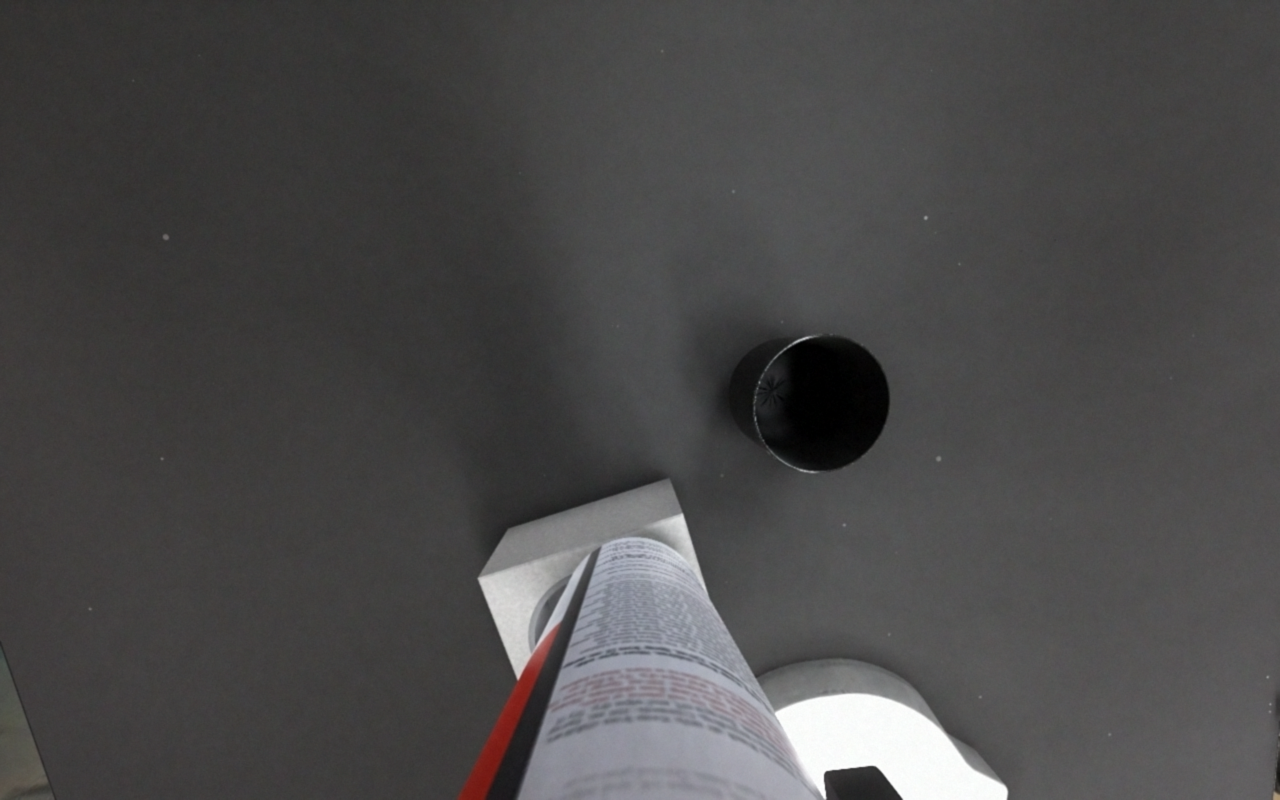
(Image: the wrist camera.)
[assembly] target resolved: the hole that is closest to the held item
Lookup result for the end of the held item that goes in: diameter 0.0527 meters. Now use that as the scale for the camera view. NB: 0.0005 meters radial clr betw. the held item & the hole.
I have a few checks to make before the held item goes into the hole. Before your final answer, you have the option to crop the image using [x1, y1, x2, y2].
[380, 320, 860, 800]
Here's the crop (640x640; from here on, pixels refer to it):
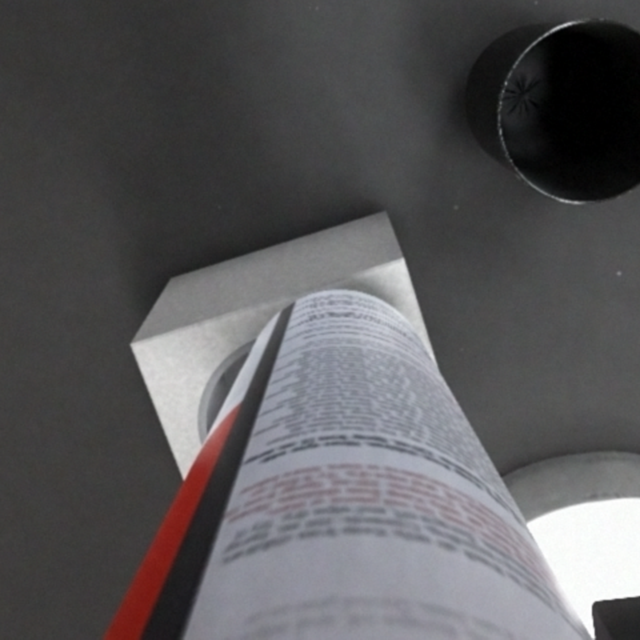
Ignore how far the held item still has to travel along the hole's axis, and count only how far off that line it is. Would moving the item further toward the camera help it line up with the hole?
No
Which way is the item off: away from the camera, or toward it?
toward
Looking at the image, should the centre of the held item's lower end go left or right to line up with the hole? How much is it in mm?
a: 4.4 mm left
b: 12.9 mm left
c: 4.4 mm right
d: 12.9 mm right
b
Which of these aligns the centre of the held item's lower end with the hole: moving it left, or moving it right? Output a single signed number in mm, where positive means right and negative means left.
-12.9
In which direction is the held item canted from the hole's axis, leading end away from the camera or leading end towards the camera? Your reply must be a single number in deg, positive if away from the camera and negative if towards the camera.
16
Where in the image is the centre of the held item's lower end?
(338, 382)
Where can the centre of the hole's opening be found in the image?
(294, 420)
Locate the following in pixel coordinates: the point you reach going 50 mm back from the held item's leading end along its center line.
(340, 472)
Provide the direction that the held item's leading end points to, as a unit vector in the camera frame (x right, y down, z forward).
[-0.02, 0.15, 0.99]
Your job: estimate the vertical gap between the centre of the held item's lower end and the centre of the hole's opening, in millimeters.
10.5 mm
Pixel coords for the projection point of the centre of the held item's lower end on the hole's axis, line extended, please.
(292, 445)
